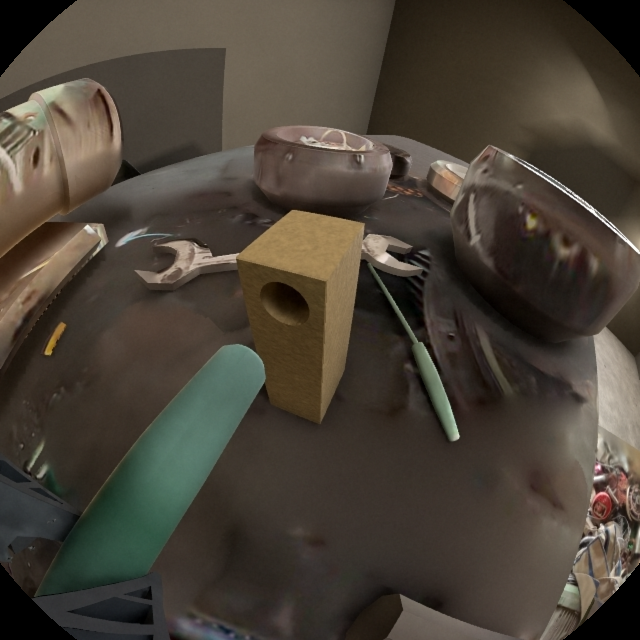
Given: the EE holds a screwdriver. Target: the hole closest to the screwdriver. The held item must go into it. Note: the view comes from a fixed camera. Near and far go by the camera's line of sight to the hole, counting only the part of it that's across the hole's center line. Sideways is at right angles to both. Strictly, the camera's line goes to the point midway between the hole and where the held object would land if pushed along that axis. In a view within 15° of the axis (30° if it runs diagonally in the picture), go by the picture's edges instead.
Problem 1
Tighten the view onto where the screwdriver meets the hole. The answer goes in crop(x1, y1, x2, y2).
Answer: crop(110, 200, 400, 490)
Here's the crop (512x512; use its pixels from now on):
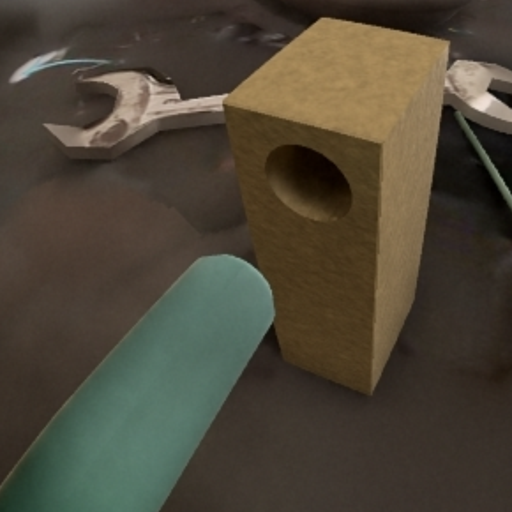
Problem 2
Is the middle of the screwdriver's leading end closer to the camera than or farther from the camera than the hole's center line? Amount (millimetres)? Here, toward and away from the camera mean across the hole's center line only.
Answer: 1 mm farther
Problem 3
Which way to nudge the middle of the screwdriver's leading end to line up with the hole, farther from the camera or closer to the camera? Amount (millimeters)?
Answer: 1 mm closer
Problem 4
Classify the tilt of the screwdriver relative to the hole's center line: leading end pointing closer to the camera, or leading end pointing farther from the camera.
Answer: farther
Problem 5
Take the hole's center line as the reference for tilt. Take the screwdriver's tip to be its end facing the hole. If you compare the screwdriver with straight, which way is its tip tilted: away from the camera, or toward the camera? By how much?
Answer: Away from the camera, 7 degrees
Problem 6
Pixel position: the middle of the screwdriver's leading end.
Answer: x=244, y=277
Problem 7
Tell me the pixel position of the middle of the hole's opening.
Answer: x=307, y=184
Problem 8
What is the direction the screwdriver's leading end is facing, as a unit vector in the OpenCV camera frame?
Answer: [0.36, -0.58, 0.74]
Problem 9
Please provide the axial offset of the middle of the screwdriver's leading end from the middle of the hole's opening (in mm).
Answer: 21
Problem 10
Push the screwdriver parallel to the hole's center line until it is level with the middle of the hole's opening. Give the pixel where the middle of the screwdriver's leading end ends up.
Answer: x=308, y=189
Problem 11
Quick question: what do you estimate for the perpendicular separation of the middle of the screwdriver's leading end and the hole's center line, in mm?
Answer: 1
